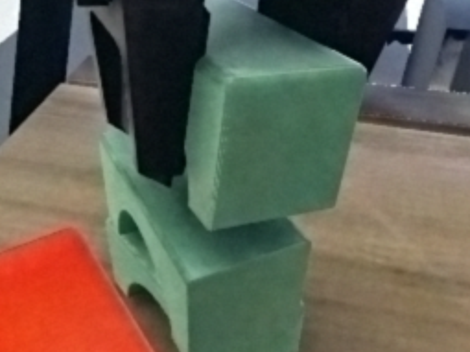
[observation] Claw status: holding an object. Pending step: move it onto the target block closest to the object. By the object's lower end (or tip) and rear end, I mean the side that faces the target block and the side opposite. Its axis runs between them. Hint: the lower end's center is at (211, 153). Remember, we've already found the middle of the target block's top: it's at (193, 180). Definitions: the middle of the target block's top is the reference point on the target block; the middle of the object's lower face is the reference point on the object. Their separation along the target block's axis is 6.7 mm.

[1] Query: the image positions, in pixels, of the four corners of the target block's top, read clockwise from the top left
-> (99, 133), (198, 110), (313, 238), (187, 281)

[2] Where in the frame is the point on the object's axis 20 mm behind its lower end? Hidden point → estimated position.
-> (218, 71)

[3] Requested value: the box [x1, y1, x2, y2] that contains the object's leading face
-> [115, 99, 336, 235]

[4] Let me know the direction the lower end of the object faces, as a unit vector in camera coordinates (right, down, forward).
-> [-0.06, 0.82, 0.56]

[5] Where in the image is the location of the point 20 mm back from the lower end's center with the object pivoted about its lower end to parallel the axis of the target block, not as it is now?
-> (212, 75)

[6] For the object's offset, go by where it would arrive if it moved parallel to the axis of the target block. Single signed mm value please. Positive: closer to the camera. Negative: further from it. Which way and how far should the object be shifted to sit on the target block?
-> 2

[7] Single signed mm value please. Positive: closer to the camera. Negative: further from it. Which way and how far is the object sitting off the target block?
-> -2

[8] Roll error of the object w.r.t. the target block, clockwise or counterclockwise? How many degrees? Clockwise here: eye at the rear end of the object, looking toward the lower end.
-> 1° clockwise

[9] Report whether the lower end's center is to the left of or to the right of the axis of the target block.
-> Right

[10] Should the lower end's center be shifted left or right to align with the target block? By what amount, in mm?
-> 4 mm left

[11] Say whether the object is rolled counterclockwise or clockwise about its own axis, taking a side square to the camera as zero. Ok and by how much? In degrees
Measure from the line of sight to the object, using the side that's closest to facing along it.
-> 27° counterclockwise

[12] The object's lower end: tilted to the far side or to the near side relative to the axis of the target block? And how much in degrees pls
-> 7° to the near side

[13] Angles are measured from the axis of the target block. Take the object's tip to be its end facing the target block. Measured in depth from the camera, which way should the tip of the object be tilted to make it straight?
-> Away from the camera

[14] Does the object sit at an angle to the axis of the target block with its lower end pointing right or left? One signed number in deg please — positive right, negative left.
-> -4

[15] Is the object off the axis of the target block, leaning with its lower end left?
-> Yes
